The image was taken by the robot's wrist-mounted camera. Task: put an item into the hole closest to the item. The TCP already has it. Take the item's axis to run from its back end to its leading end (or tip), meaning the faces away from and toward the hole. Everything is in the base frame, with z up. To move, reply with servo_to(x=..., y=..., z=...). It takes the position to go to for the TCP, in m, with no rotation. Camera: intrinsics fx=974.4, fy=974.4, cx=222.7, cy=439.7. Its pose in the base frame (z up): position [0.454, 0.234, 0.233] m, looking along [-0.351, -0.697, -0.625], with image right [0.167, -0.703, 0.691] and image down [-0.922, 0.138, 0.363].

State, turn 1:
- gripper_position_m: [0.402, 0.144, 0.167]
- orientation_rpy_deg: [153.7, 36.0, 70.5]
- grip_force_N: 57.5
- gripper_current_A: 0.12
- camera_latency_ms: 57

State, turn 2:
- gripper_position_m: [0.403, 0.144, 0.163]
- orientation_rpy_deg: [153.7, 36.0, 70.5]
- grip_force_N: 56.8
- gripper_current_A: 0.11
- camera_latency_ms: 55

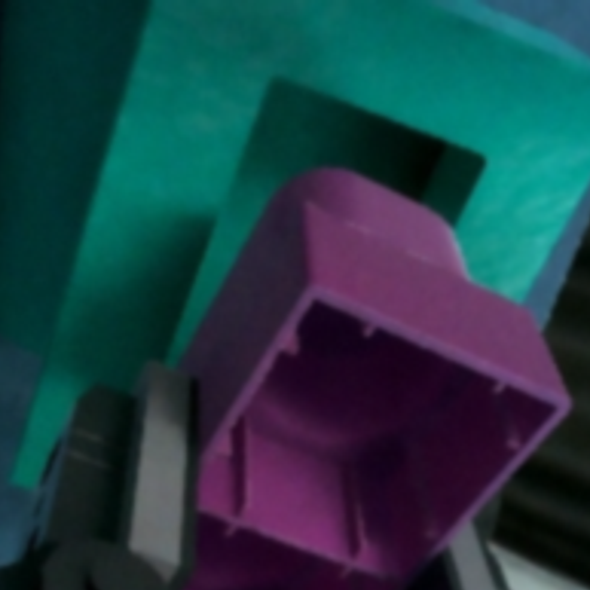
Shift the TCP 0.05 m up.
servo_to(x=0.403, y=0.144, z=0.213)
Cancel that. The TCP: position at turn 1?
[0.402, 0.144, 0.167]
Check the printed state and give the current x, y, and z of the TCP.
[0.403, 0.144, 0.163]
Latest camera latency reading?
55 ms
